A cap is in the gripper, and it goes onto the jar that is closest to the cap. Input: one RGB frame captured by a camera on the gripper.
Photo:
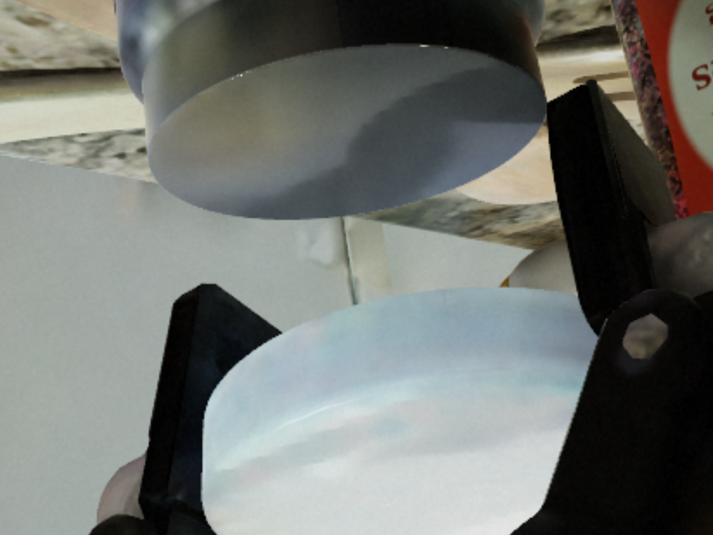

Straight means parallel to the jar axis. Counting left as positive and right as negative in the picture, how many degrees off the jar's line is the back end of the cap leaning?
3°
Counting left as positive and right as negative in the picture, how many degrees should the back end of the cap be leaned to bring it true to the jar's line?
-3°
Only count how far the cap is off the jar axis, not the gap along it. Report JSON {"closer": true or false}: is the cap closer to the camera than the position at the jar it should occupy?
{"closer": false}
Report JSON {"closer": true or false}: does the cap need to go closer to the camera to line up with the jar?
{"closer": true}
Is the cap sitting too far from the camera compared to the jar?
Yes
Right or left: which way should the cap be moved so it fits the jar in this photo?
left
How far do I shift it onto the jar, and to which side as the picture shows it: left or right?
7.0 mm to the left
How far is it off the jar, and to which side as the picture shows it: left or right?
7.0 mm to the right
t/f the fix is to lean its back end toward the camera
false
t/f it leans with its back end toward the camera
true
